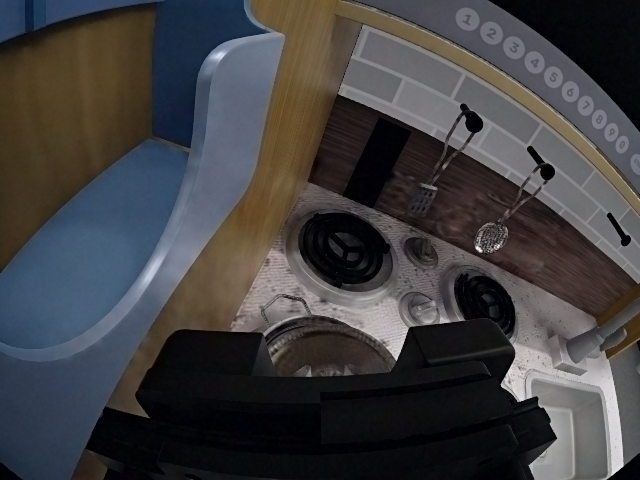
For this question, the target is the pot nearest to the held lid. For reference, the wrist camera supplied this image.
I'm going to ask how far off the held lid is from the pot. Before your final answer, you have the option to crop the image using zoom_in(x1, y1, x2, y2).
zoom_in(140, 190, 430, 480)
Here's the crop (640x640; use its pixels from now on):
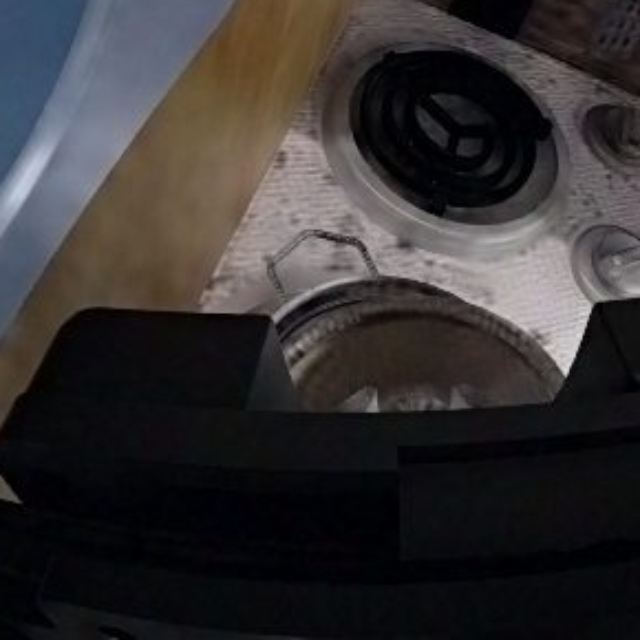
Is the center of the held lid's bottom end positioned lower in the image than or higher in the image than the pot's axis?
Lower
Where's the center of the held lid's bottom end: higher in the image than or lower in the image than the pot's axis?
Lower
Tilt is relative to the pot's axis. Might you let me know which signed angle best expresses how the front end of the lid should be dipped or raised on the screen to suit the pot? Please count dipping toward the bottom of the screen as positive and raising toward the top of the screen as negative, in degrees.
-2°
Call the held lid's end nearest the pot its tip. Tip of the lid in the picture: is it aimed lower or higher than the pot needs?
lower
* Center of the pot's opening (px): [398, 419]
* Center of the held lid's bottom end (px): [414, 445]
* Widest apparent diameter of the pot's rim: 311 px
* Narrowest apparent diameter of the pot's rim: 286 px
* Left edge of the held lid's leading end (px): [240, 441]
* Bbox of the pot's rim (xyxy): [237, 280, 541, 574]
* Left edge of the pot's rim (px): [237, 401]
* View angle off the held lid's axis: 15 deg
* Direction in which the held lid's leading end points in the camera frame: [0.00, 0.70, 0.71]
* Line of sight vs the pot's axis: 22 deg
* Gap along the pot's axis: 21.0 mm
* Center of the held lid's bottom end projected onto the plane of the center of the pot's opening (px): [392, 460]
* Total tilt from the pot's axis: 17 deg
